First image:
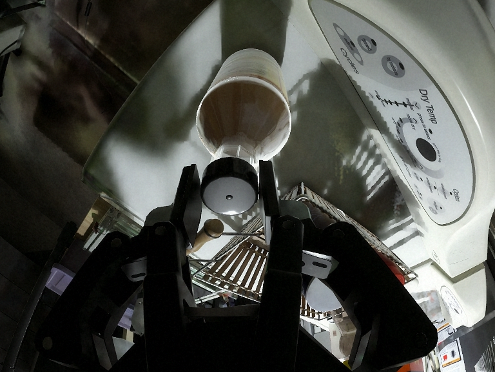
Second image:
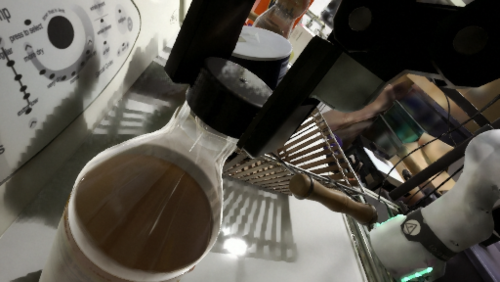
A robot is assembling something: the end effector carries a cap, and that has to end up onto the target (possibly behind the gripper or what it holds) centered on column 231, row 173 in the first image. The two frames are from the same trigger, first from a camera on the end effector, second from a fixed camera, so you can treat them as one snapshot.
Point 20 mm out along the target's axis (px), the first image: [225, 199]
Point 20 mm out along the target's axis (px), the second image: [247, 74]

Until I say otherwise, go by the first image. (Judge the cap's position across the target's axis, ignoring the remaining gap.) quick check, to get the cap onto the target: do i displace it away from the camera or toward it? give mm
toward the camera, 2 mm

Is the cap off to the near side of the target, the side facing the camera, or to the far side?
far
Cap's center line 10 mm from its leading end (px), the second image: [238, 89]
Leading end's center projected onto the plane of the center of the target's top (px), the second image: [221, 117]

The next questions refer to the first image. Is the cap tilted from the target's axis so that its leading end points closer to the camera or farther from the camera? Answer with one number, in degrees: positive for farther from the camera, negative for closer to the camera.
+1
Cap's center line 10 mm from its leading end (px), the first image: [229, 192]

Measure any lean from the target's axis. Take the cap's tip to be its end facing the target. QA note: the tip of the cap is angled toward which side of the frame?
Left

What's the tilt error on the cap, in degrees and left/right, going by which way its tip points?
5° left
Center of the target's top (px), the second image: [216, 117]
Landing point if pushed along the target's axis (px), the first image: [230, 176]
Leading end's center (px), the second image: [225, 111]
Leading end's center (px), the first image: [230, 180]

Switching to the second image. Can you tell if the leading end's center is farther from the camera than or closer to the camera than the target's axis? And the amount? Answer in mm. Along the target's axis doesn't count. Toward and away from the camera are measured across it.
Farther, 2 mm

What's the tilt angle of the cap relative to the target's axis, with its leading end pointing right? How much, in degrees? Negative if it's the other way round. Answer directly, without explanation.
+4
